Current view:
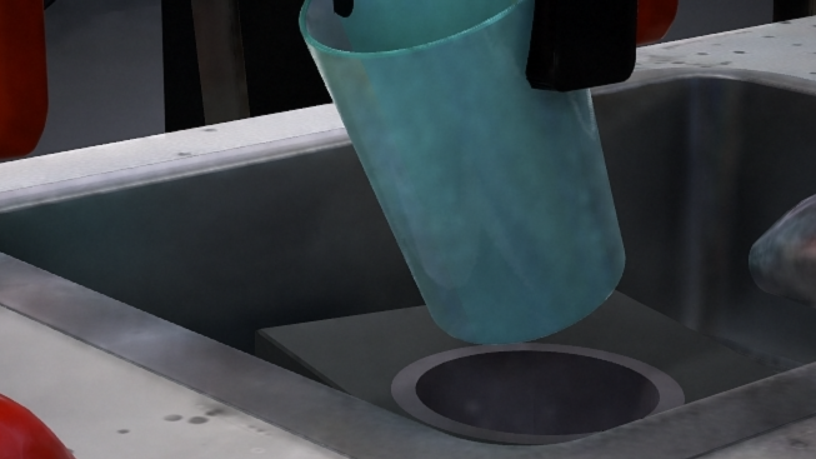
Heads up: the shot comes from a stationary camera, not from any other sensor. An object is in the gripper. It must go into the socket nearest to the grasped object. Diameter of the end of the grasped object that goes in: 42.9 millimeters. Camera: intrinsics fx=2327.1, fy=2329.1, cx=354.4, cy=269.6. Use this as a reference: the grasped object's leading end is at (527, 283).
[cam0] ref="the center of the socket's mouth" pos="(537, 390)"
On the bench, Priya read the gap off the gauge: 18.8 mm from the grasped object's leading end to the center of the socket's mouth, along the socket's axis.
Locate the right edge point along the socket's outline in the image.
(661, 395)
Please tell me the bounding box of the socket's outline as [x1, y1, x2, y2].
[415, 350, 659, 434]
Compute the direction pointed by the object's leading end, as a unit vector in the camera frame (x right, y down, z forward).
[0.31, 0.79, 0.52]
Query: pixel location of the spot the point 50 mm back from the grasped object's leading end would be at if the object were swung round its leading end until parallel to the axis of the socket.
(535, 20)
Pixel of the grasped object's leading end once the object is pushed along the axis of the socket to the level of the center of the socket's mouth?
(525, 378)
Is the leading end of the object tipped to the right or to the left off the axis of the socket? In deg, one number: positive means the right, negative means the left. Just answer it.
17.2
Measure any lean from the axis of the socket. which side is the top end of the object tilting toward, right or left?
left
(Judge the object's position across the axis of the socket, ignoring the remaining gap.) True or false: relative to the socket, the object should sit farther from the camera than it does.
False
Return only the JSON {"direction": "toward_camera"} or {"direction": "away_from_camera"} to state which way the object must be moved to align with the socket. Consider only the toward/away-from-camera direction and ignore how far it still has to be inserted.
{"direction": "toward_camera"}
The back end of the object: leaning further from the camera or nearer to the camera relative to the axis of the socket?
nearer
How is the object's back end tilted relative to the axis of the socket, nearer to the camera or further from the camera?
nearer
